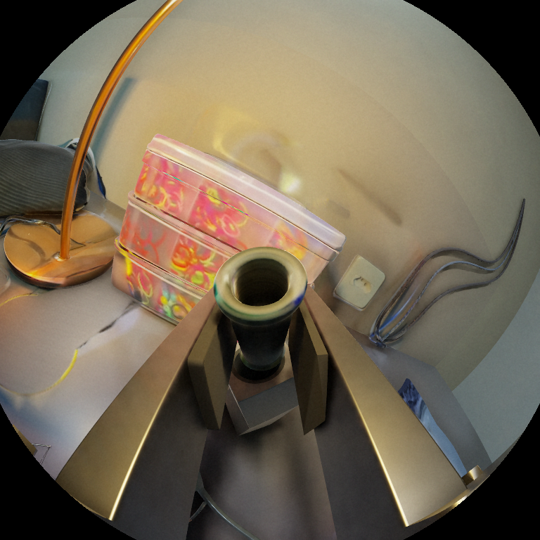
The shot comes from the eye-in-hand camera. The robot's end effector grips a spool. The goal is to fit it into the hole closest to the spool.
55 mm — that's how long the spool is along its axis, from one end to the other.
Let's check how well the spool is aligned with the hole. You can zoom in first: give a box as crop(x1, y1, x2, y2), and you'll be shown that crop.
crop(130, 150, 400, 420)
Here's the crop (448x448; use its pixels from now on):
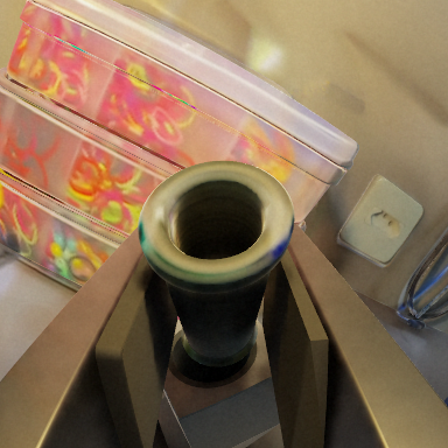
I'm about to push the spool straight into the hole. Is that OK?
No. Tilt the spool's back end 23° away from the camera, pivoting on its leading end. Move the spool 2.8 mm left. Then slide it straight in.
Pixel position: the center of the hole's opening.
(211, 350)
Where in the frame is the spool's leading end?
(219, 332)
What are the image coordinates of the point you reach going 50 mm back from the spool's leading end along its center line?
(207, 246)
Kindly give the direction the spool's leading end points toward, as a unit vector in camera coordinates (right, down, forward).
[0.00, 0.58, 0.82]
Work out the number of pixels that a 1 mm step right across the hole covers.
3.5
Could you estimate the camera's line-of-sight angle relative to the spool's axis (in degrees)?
13°
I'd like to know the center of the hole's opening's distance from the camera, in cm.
10.0 cm
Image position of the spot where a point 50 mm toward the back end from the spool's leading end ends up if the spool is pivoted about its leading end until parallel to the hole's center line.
(202, 157)
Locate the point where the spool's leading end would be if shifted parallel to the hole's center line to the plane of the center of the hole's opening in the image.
(221, 348)
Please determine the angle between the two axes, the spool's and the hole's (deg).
23°
